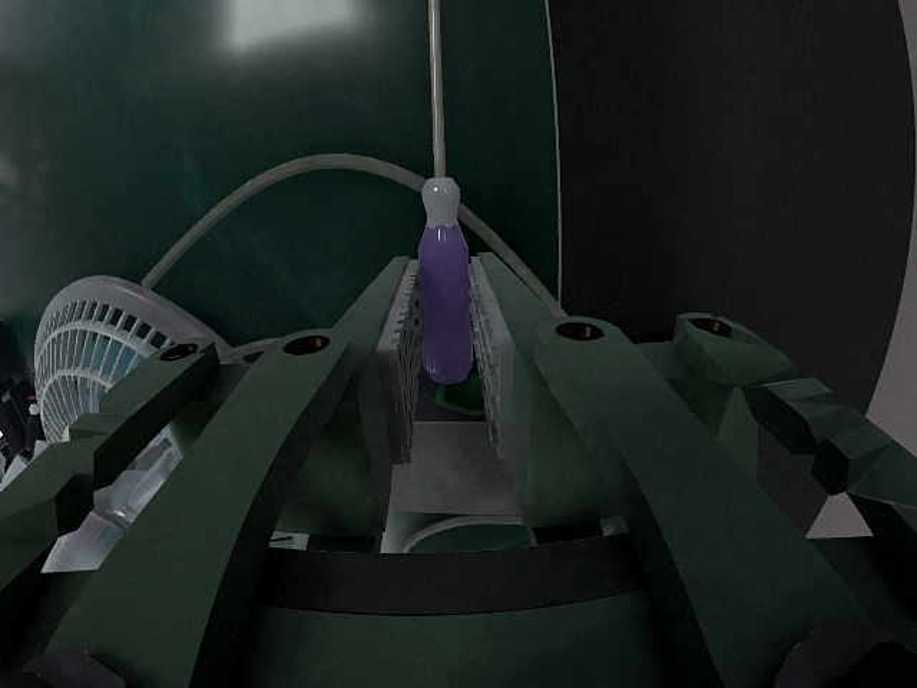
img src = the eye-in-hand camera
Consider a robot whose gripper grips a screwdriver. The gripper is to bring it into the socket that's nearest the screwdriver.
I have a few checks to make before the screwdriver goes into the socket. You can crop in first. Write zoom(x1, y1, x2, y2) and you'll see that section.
zoom(300, 140, 620, 460)
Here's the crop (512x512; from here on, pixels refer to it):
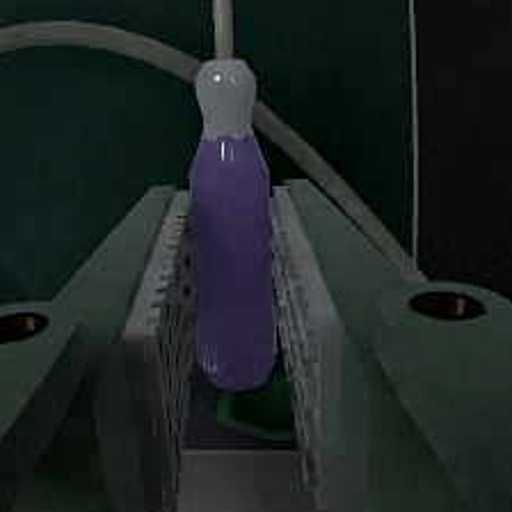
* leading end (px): (239, 381)
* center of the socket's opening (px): (283, 402)
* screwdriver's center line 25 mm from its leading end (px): (233, 257)
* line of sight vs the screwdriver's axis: 69.1 degrees
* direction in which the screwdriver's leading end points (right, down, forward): [0.04, 0.96, 0.28]
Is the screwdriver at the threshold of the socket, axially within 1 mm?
yes
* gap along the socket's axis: 0.08 cm
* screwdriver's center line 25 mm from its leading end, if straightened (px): (231, 260)
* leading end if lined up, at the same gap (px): (283, 399)
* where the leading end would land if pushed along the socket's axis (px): (239, 384)
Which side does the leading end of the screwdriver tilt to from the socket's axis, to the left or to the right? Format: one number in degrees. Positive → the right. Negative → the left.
-0.6
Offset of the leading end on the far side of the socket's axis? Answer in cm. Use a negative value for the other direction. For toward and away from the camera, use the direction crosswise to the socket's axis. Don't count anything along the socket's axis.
0.85
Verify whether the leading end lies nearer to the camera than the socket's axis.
no
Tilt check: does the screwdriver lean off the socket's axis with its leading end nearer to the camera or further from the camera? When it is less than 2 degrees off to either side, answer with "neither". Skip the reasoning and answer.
nearer
